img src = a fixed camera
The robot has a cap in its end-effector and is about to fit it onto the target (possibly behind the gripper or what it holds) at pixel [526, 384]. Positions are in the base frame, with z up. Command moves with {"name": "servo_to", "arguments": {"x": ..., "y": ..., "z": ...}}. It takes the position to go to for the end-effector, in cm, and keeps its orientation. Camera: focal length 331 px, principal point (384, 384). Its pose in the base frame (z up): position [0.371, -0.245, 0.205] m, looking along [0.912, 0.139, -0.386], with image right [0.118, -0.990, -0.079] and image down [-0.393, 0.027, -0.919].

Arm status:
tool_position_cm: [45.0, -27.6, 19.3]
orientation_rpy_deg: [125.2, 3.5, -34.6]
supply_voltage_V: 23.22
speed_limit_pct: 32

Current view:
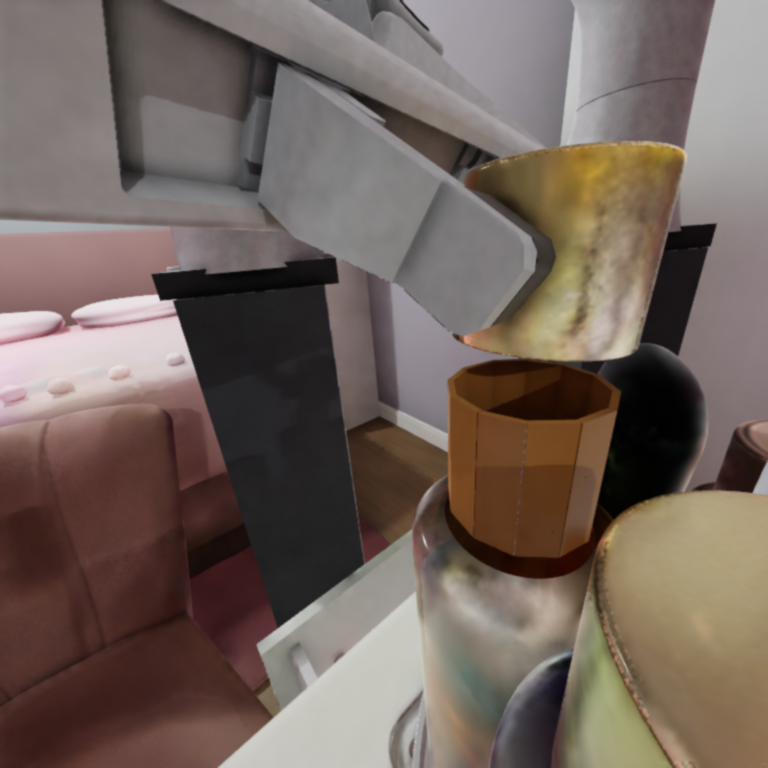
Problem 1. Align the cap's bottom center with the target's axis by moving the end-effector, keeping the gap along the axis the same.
{"name": "servo_to", "arguments": {"x": 43.7, "y": -27.1, "z": 19.3}}
